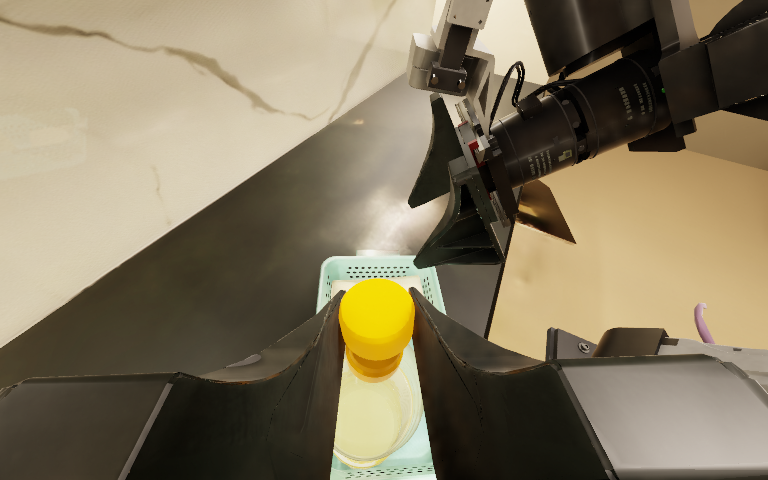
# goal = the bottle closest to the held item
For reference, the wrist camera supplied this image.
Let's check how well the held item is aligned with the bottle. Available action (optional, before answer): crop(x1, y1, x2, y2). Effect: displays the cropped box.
crop(310, 260, 460, 410)
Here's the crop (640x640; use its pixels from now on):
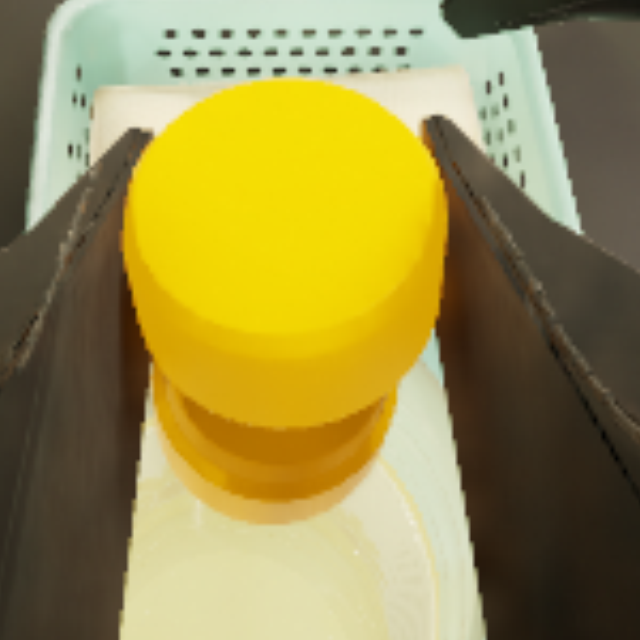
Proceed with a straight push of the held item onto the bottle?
Not yet. Tilt the held item's back end 7° right and 6° towards the camera, pivoting on its leading end. Then guide it straight on.
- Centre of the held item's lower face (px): (288, 280)
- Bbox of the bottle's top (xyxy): [166, 241, 392, 466]
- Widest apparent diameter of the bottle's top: 227 px
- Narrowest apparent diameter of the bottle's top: 220 px
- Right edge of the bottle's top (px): (391, 364)
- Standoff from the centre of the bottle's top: 19.0 mm
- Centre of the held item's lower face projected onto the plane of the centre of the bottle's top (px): (278, 348)
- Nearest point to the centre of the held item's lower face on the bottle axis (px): (289, 278)
